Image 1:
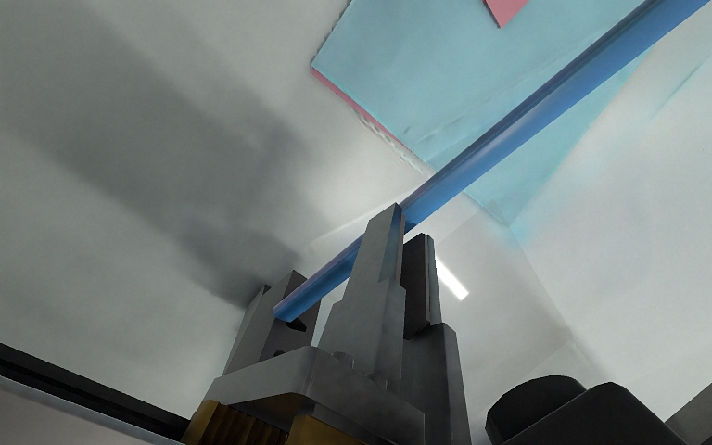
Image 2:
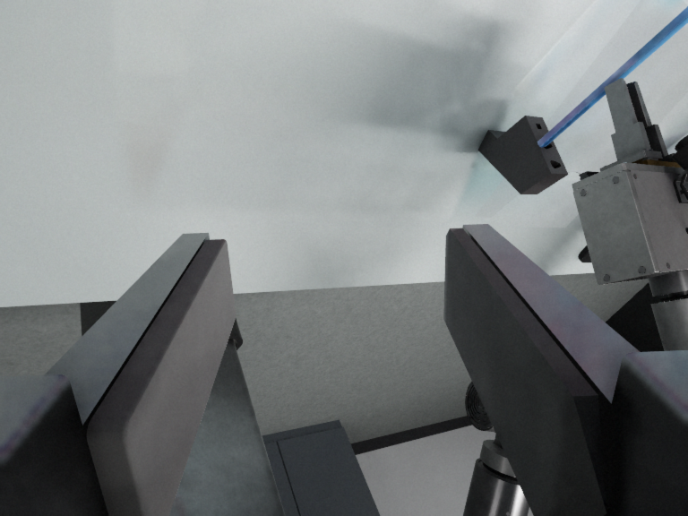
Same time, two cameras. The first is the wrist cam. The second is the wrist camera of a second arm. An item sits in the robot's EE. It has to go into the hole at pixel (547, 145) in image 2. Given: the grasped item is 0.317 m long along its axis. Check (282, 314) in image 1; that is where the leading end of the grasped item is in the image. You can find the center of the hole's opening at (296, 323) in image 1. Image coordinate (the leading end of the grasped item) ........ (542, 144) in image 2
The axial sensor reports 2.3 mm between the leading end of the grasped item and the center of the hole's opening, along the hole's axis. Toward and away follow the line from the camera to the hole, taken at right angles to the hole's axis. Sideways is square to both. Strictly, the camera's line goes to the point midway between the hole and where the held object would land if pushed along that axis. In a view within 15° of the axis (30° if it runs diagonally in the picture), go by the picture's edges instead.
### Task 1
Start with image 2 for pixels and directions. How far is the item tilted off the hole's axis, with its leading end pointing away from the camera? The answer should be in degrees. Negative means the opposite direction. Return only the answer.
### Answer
-3
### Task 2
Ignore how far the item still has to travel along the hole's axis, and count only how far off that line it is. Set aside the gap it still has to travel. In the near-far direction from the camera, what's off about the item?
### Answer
It's too near the camera.
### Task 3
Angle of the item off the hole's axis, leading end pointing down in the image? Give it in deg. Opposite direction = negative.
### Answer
5
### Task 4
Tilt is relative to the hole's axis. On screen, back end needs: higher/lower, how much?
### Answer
Lower, 5°
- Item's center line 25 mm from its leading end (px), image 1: (310, 292)
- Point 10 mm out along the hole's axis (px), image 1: (306, 316)
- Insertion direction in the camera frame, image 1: [-0.70, 0.57, 0.44]
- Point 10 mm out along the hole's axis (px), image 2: (554, 139)
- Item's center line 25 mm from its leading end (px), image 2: (561, 127)
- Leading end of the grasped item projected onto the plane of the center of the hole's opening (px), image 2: (540, 145)
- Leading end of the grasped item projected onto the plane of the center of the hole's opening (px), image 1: (279, 316)
